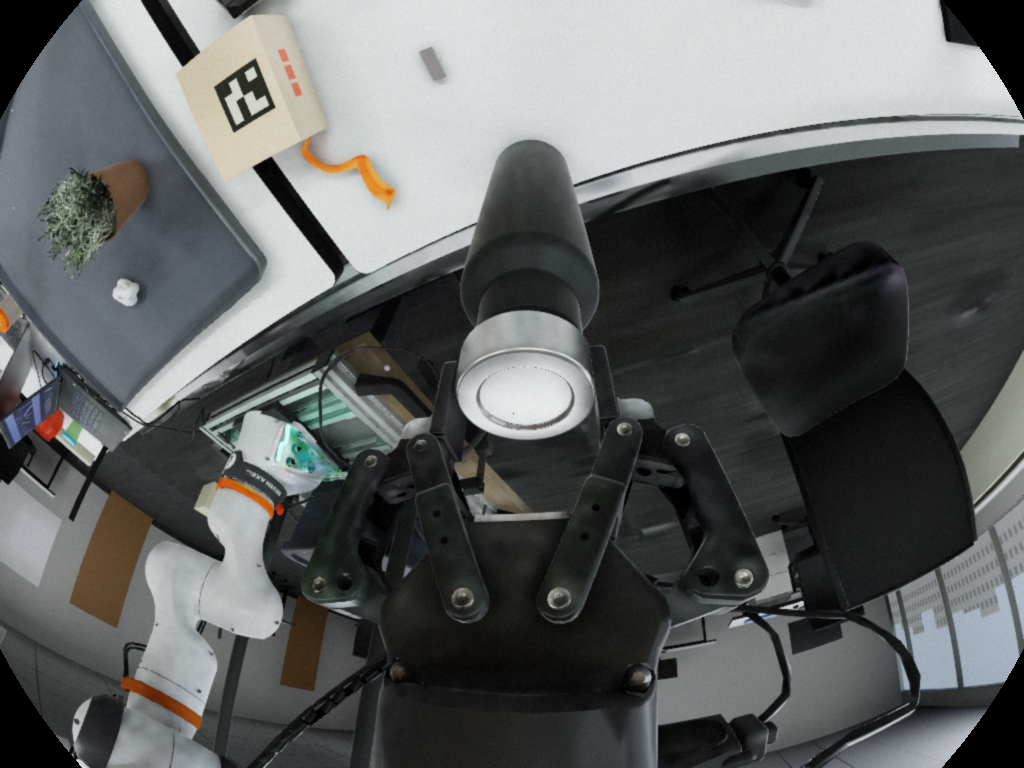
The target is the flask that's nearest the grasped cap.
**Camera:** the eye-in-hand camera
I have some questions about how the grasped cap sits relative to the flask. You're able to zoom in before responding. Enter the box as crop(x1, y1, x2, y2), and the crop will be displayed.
crop(390, 230, 610, 450)
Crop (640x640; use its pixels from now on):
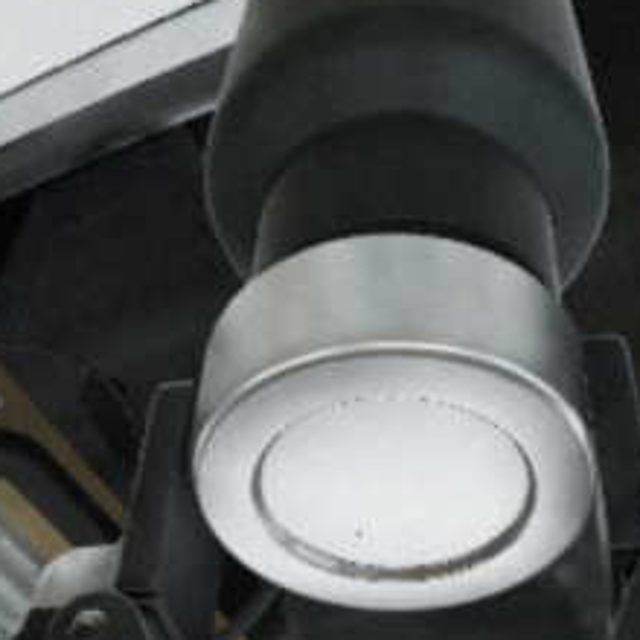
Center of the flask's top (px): (404, 348)
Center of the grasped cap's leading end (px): (396, 384)
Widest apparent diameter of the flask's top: 324 px
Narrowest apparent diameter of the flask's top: 241 px
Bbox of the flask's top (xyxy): [241, 216, 565, 459]
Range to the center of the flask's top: 17.3 cm
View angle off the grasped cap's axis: 45 degrees
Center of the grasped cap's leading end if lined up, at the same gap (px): (403, 372)
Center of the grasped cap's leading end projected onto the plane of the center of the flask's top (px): (396, 359)

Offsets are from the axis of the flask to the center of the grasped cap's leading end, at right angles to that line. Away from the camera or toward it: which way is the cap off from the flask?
away

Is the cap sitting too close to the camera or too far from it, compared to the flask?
Too far

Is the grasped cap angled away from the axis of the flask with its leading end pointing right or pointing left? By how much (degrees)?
0 degrees

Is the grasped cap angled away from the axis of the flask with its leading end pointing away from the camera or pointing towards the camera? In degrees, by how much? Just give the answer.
Towards, 1 degree
